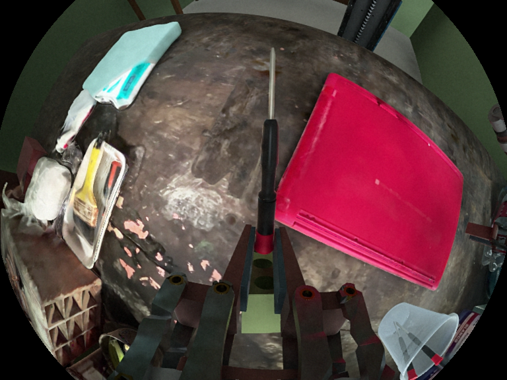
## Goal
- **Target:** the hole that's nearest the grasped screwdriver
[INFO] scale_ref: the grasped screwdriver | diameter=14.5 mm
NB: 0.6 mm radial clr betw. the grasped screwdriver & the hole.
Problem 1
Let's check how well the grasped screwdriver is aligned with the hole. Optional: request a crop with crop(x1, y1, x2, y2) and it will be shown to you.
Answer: crop(200, 160, 330, 290)
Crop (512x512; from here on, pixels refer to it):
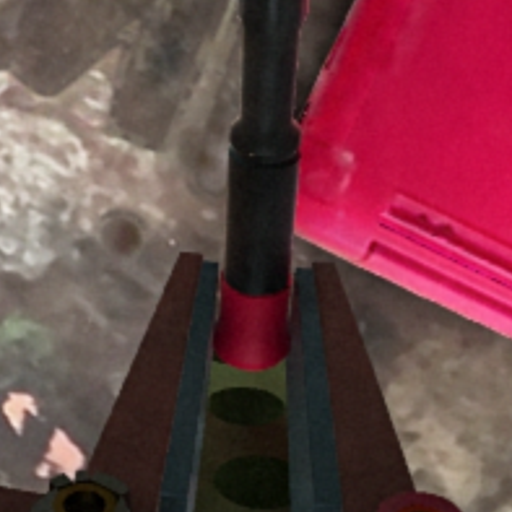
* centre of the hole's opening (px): (245, 405)
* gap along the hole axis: 17 mm
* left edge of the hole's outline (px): (205, 402)
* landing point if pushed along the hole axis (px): (244, 425)
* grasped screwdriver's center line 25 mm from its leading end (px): (259, 229)
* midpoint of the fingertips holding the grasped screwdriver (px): (253, 315)
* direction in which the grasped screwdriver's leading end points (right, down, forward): [-0.02, 0.91, 0.42]
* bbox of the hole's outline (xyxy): [206, 387, 285, 425]
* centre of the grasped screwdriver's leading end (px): (251, 344)
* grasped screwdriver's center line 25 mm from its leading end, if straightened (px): (261, 210)

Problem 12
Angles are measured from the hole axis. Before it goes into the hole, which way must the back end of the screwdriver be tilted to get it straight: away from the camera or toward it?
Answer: The back end must be tilted 18° away from the camera.

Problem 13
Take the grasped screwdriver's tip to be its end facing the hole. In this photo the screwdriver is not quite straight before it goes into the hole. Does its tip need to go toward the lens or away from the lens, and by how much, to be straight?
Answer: Toward the lens, 18°

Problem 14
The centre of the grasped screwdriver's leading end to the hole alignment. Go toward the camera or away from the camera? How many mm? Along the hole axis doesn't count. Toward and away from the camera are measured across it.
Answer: 8 mm away
